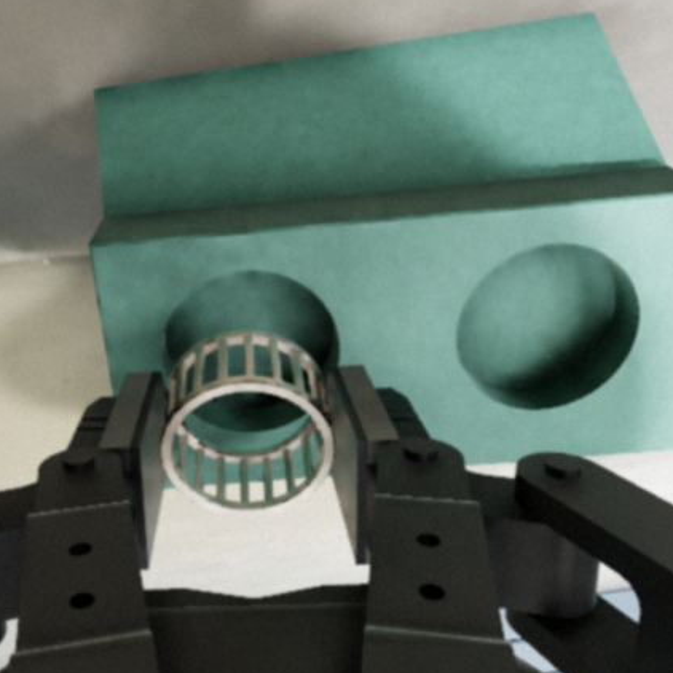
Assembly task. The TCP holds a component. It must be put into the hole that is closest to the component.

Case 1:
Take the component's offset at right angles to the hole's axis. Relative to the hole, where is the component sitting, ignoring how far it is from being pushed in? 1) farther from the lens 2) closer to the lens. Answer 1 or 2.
1
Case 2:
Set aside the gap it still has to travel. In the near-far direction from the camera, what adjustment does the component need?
Move it nearer the camera.
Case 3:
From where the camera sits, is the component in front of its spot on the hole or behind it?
behind
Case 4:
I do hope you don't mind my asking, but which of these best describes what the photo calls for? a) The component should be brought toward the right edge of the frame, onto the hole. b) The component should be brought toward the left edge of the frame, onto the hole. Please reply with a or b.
a
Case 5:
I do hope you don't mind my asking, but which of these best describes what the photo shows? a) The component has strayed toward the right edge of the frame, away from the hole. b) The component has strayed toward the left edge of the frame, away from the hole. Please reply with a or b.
b
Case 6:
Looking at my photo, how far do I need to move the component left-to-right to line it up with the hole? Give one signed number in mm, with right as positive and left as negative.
+1.6 mm
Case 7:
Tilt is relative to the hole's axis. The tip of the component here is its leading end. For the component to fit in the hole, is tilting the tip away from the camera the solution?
Yes
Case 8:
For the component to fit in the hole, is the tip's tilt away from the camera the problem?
No
